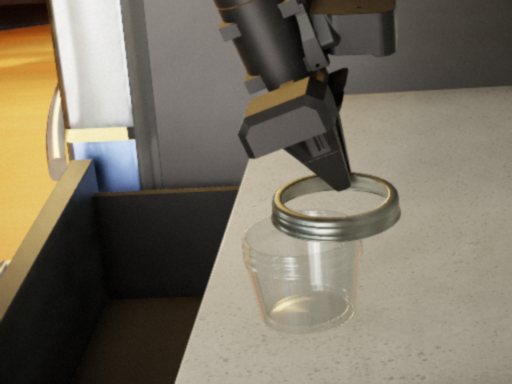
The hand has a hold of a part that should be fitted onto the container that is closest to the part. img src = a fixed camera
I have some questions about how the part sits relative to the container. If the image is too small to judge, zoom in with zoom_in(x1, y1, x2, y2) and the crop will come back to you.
zoom_in(190, 70, 490, 370)
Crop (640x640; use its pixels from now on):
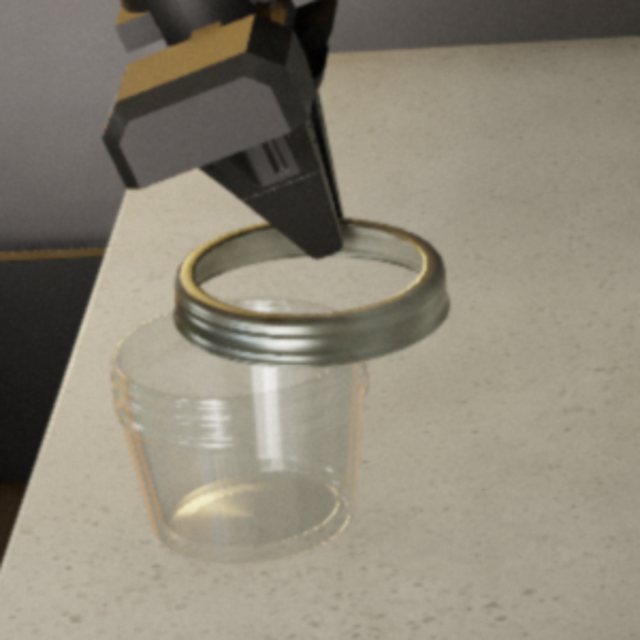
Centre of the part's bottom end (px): (311, 310)
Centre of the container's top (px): (236, 346)
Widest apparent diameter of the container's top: 253 px
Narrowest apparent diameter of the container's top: 101 px
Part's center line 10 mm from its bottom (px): (309, 282)
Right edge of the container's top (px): (362, 333)
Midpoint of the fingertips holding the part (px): (328, 246)
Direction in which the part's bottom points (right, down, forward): [0.07, 0.92, 0.39]
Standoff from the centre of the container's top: 11 mm
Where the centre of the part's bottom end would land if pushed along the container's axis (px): (314, 340)
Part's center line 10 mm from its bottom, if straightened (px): (308, 282)

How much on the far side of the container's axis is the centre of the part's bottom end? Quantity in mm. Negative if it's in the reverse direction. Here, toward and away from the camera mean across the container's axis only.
-2

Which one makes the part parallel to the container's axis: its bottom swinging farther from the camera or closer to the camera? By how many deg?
1 degree closer

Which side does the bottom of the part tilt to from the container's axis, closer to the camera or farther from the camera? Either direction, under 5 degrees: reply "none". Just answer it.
none

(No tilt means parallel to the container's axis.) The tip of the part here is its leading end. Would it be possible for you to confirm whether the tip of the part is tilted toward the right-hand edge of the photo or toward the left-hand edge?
It is tilted toward the left-hand edge.

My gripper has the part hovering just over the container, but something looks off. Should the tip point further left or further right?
Further right.
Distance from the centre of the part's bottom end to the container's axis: 25 mm
